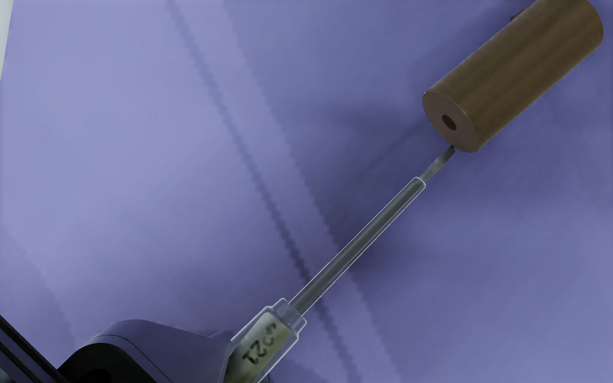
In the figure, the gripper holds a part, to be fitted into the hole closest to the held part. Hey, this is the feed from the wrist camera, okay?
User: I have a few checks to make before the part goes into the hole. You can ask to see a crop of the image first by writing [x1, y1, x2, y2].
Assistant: [380, 100, 500, 220]
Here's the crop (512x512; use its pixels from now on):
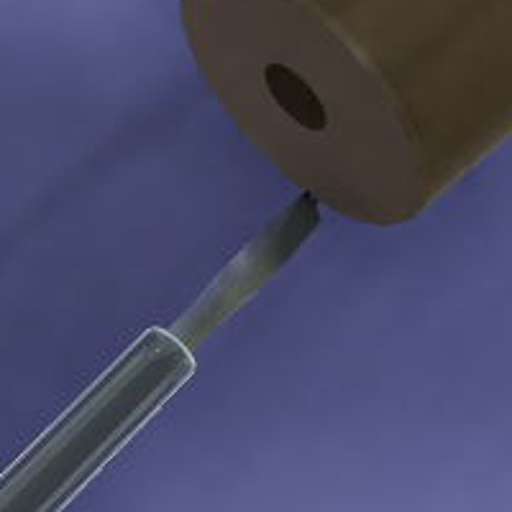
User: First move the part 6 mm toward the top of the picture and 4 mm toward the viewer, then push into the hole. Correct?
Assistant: No. Tilt the part's tail end 5° toward the top of the picture, pivoting on its leading end. Then make that move, and push it straight in.
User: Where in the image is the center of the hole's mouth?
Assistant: [295, 97]
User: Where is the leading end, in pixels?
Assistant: [313, 205]
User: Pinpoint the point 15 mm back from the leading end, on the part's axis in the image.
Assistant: [167, 353]
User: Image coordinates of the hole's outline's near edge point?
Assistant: [308, 85]
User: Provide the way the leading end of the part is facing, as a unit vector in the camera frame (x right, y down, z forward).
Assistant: [0.71, -0.69, 0.16]
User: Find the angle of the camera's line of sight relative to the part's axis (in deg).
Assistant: 68
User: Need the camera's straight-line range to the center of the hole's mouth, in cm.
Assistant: 17.2 cm
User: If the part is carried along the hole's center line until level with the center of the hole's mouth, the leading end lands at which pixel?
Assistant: [342, 181]
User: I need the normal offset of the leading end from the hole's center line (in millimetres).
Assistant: 7
